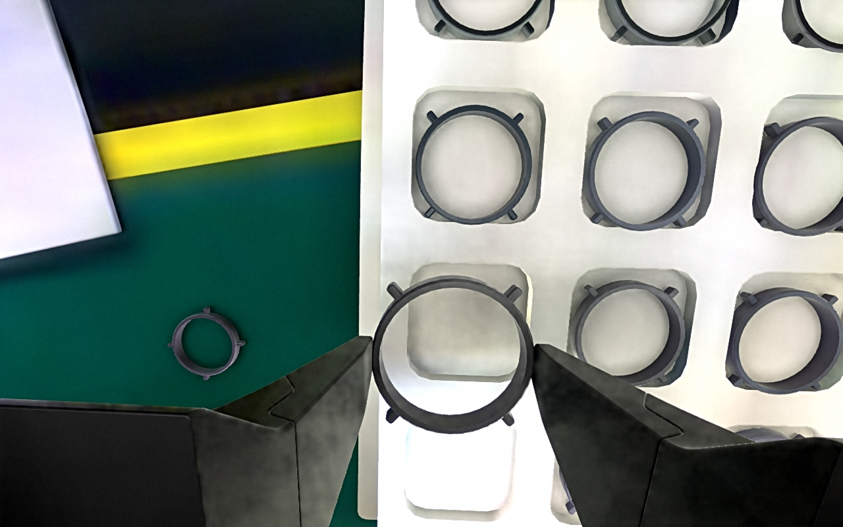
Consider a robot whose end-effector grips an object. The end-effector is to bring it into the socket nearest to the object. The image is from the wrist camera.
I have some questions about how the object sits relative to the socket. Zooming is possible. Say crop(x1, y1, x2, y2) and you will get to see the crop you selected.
crop(240, 170, 520, 450)
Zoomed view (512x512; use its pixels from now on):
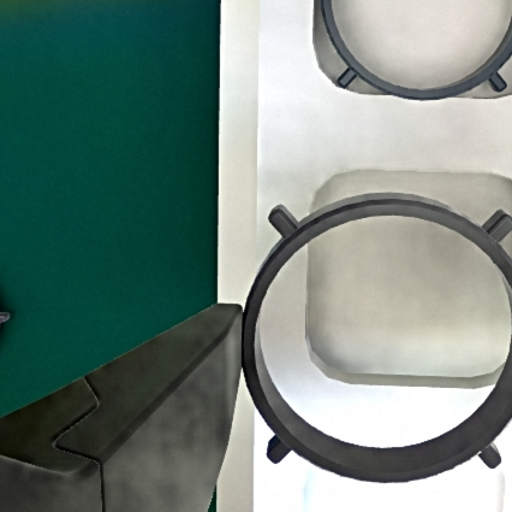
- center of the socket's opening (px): [417, 280]
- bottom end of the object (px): [385, 329]
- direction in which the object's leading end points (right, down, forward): [0.00, -0.14, 0.99]
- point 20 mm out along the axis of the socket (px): [429, 310]
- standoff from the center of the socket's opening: 47 mm
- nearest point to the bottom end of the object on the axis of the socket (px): [450, 367]
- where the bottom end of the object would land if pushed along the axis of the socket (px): [371, 253]
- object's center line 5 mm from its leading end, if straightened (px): [387, 341]
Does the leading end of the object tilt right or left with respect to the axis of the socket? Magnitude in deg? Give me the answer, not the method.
0°
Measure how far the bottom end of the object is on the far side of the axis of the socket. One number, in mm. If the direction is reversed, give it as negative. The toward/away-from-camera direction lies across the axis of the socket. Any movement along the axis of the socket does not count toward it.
-9
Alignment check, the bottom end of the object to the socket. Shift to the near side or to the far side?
far side
